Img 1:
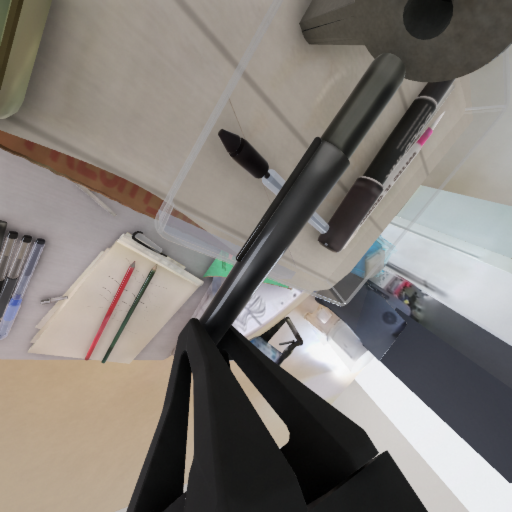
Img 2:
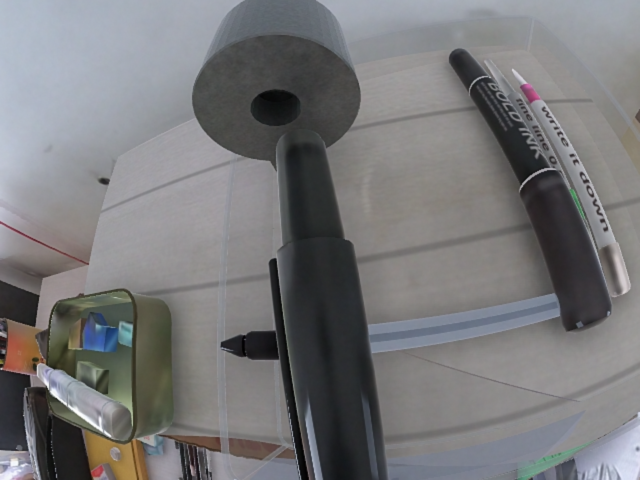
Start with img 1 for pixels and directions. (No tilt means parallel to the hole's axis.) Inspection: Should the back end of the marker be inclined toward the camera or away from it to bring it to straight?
The back end should be inclined 5.0° toward the camera.
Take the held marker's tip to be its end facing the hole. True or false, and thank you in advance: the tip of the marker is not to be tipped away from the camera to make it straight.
False
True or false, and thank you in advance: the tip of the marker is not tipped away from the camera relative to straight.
True
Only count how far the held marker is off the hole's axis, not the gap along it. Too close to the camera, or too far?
Too far.
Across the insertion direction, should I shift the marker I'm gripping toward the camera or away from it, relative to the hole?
I should shift it toward the camera.
